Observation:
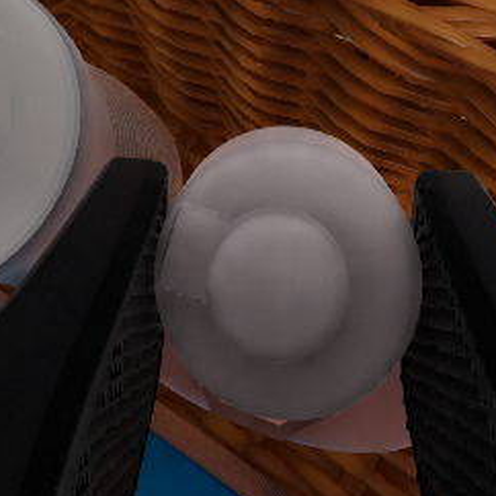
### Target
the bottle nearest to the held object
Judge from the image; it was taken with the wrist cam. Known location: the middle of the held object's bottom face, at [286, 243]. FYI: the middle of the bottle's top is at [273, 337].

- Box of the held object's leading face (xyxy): [171, 124, 403, 365]
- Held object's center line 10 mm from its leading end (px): [286, 267]
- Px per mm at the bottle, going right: 9.0
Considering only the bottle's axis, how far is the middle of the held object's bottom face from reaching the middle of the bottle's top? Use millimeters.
Unclear from nearly end-on: roughly 0 to 10 mm. A look from the side would settle it.
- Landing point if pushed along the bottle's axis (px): [287, 244]
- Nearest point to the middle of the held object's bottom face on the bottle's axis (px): [271, 341]
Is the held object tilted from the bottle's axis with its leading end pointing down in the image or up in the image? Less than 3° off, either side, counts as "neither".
Up
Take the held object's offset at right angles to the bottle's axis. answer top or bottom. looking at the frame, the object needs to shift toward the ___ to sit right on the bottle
bottom
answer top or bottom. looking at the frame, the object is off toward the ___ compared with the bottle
top
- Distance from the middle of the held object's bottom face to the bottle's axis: 9.9 mm
